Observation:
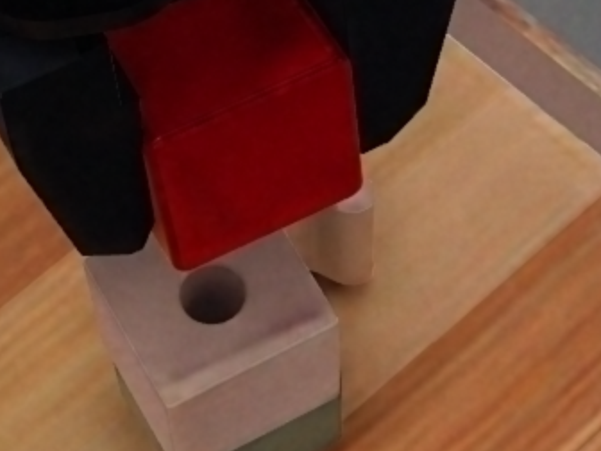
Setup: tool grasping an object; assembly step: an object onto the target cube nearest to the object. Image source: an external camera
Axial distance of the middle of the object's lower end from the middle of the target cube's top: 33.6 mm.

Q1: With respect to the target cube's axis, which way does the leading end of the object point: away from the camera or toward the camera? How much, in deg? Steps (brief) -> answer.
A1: If it were straight, the object would be seen about 30° from end-on
It's seen about 39° from end-on
Its tail end leans 39 - 30 = 9° away from the camera, so its leading end points toward the camera
Answer: toward, 9°

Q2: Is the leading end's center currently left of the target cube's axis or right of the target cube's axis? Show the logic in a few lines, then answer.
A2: Leading end at [225, 161], target cube at [210, 289]
Gap along the axis ≈ 33.6 mm
Pushed straight on, it lands at [237, 271]
Its miss has a component of 29.7 px right
Scale that way ≈ 6.49 px/mm
Offset = 29.7 / 6.49 = 4.6 mm
Answer: right

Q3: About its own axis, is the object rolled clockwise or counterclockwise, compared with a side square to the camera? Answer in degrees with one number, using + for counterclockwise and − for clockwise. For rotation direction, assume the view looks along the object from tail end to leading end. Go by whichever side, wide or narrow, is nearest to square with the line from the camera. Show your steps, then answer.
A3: Across its leading end, its midline runs from [132, 203] to [316, 120]
Square to the camera, that would run from [124, 180] to [326, 143]
So it's rolled about 18° counterclockwise
Answer: 18

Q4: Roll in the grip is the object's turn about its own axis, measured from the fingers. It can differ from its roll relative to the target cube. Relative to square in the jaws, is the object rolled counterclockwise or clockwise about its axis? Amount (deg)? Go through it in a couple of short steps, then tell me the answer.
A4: Across its leading end, its midline runs from [132, 203] to [316, 120]
Square in the fingers, that would run from [132, 203] to [316, 120]
So it's rolled about 0°
Answer: 0°

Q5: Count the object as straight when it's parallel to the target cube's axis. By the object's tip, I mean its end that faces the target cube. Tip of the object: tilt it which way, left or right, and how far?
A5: 2° to the left

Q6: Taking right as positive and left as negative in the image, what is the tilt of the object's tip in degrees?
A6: 2°

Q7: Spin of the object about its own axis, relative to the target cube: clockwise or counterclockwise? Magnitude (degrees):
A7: clockwise, 1°

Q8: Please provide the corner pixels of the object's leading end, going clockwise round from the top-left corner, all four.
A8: [89, 131], [269, 51], [366, 193], [178, 280]

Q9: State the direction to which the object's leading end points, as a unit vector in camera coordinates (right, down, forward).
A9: [0.06, 0.54, 0.84]

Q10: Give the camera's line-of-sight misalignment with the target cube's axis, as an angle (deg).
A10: 27°

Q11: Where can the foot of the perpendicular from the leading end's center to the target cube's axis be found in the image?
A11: [195, 180]

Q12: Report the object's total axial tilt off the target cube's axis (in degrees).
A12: 8°
